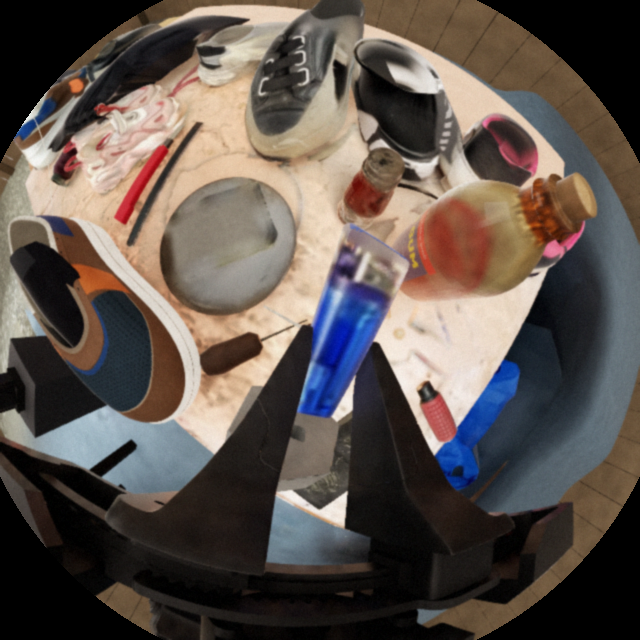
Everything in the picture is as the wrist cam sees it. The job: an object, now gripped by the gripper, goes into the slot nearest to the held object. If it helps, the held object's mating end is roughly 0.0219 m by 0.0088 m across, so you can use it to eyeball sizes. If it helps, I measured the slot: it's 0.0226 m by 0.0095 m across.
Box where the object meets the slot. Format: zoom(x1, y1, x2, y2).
zoom(190, 250, 470, 530)
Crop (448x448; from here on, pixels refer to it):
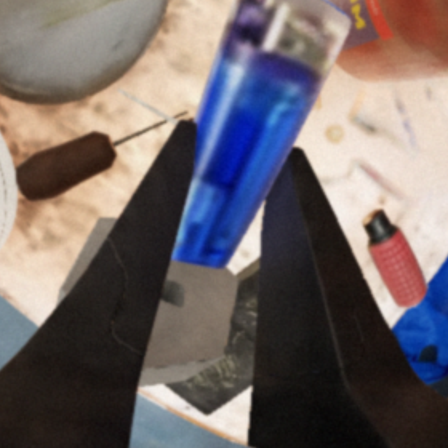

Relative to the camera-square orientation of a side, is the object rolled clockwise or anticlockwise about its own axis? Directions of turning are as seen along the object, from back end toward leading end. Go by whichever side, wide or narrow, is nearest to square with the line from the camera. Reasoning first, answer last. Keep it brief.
Across its leading end, its midline runs from [154, 248] to [223, 261]
Square to the camera, that would run from [157, 240] to [222, 269]
So it's rolled about 16° anticlockwise
Answer: Anticlockwise

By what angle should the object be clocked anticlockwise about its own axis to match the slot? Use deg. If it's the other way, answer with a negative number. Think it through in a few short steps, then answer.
Across its leading end, its midline runs from [154, 248] to [223, 261]
Matched to the slot, that would run from [155, 243] to [223, 266]
So it's rolled about 11° anticlockwise
Answer: -11

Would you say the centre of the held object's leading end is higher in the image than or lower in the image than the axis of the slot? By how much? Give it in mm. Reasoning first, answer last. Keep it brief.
Leading end at [189, 255], slot at [157, 286]
Gap along the axis ≈ 33.8 mm
Pushed straight in, it lands at [156, 299]
Its miss has a component of 12.9 px toward the bottom of the picture
Scale that way ≈ 2.39 px/mm
Offset = 12.9 / 2.39 = 5.4 mm
Answer: Lower, 5.4 mm

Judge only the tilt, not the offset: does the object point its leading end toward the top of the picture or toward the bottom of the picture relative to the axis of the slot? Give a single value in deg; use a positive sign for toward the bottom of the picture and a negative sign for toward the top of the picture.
6

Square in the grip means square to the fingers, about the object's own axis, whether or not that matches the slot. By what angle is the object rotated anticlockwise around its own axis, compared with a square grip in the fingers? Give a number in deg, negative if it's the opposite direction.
-1

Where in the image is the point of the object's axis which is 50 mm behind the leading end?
[249, 115]

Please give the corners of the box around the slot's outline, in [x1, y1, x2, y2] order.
[129, 265, 184, 306]

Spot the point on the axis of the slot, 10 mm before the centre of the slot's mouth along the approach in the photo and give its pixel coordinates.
[165, 274]

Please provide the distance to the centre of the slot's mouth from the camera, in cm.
14.9 cm

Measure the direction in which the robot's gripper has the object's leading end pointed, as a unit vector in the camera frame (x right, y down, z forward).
[-0.29, 0.82, 0.49]

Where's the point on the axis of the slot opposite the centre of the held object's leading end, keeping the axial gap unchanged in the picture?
[190, 240]
